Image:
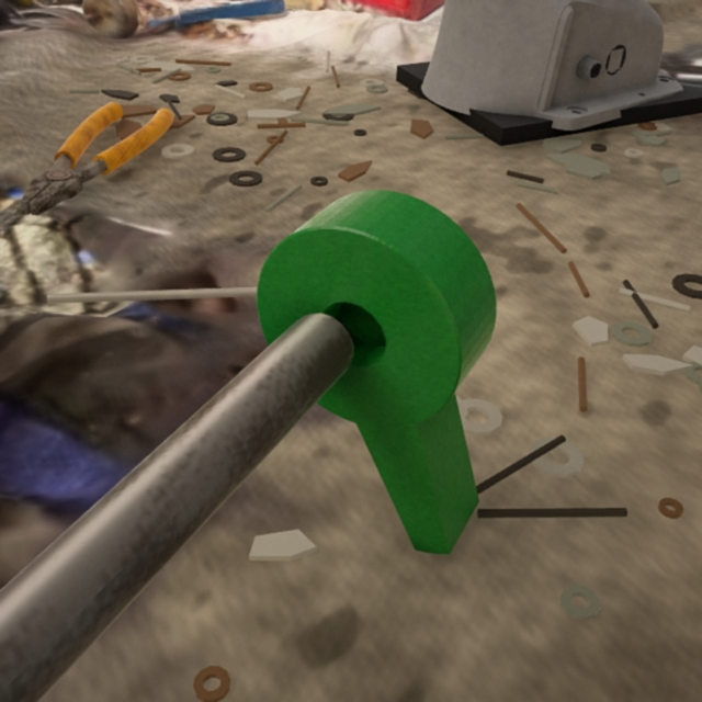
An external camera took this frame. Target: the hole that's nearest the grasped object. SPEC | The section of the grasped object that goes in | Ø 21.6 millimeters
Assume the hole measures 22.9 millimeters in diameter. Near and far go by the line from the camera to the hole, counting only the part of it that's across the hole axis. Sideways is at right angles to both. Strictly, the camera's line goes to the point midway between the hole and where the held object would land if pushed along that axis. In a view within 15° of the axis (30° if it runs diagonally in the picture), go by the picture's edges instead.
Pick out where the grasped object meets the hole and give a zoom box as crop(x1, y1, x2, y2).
crop(190, 270, 490, 570)
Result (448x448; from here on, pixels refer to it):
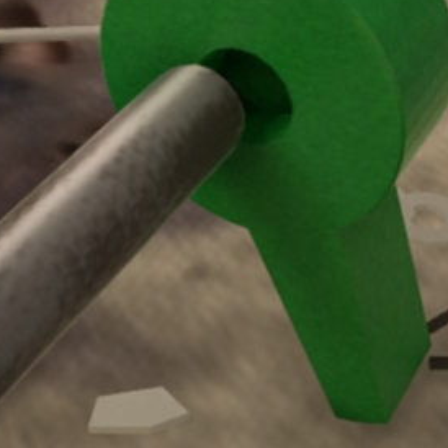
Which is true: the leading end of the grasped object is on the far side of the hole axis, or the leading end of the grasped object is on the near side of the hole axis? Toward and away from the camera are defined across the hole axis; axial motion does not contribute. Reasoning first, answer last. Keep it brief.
Leading end at (203, 105), hole at (242, 97)
Gap along the axis ≈ 0.8 mm
Pushed straight in, it lands at (205, 103)
Its miss has a component of 30.3 px to the far side
Scale that way ≈ 3.43 px/mm
Offset = 30.3 / 3.43 = 8.8 mm
Answer: far side
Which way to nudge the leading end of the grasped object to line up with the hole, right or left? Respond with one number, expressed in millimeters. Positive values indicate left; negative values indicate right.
-4.5
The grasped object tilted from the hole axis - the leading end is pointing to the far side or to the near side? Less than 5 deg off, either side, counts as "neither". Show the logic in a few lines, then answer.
If it were straight, the grasped object would be seen about 45° from end-on
It's seen about 46° from end-on
Its back end leans 46 - 45 = 1° to the far side, so its leading end points to the near side
Answer: neither
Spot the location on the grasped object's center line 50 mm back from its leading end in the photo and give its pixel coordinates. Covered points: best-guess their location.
(62, 245)
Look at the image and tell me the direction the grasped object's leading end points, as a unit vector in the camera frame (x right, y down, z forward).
[0.49, -0.52, 0.70]
